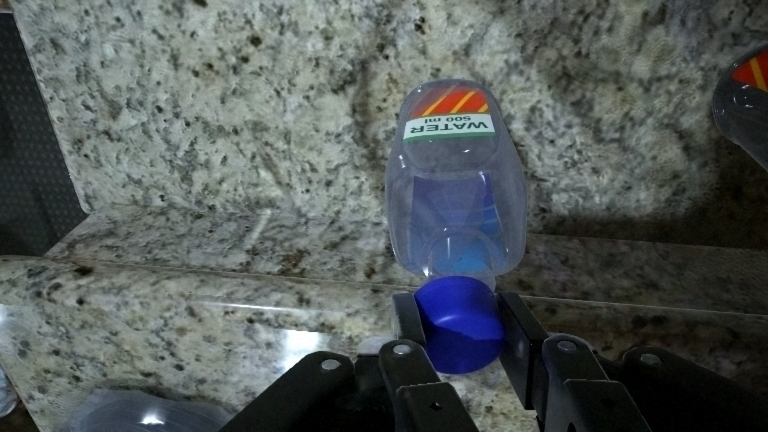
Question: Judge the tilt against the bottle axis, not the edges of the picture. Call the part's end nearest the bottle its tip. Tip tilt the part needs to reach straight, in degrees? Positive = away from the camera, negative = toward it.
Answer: +3°

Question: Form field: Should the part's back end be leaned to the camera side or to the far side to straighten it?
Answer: The back end should be leaned 3° to the camera side.

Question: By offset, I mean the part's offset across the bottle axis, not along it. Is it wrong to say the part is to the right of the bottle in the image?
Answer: Yes

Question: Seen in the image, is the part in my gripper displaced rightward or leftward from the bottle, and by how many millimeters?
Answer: Leftward, 3.8 mm

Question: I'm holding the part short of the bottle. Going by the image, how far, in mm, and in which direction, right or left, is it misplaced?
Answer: 3.8 mm, left

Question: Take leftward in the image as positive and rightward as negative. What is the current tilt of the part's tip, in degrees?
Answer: 7°

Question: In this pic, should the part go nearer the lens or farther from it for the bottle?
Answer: Farther

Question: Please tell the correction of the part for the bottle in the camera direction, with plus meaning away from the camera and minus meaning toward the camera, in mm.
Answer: +1.9 mm
